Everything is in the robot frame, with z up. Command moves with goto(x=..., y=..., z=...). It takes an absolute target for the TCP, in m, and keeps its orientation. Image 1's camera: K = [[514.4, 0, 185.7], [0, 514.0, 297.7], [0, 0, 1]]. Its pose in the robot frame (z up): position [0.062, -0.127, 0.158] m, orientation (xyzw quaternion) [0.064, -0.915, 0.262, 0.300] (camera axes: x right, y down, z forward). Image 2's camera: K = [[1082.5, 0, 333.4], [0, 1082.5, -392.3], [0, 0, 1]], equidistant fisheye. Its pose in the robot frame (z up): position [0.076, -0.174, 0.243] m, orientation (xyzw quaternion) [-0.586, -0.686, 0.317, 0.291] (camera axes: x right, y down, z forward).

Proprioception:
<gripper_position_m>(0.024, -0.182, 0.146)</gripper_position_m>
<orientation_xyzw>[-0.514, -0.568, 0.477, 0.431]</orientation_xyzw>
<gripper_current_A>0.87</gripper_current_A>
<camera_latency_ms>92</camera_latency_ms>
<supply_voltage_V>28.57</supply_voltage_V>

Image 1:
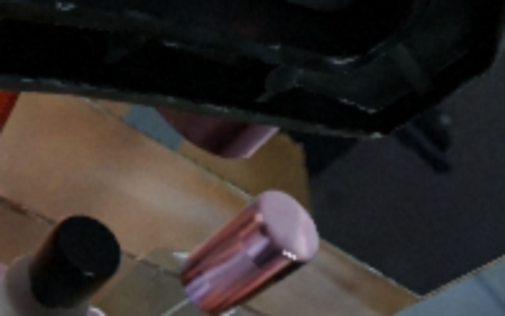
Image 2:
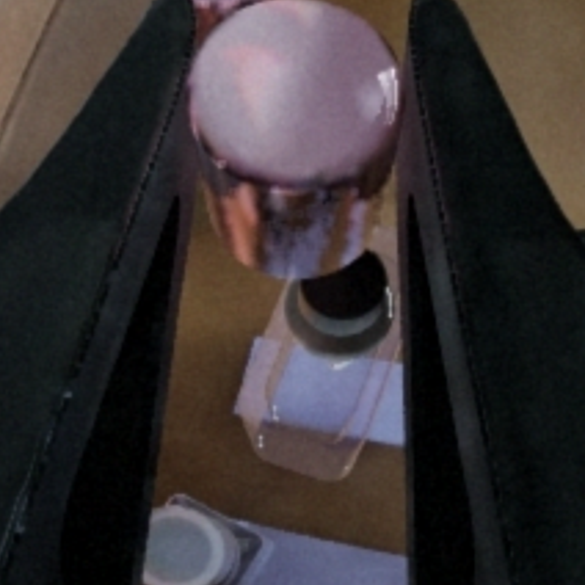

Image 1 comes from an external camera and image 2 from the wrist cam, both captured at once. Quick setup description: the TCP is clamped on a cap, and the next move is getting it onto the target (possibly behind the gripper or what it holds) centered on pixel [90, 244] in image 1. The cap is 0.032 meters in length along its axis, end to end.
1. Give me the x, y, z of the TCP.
(0.024, -0.182, 0.146)
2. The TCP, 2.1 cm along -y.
goto(x=0.024, y=-0.203, z=0.146)
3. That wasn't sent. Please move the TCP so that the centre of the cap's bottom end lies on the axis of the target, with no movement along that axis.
goto(x=0.025, y=-0.176, z=0.146)
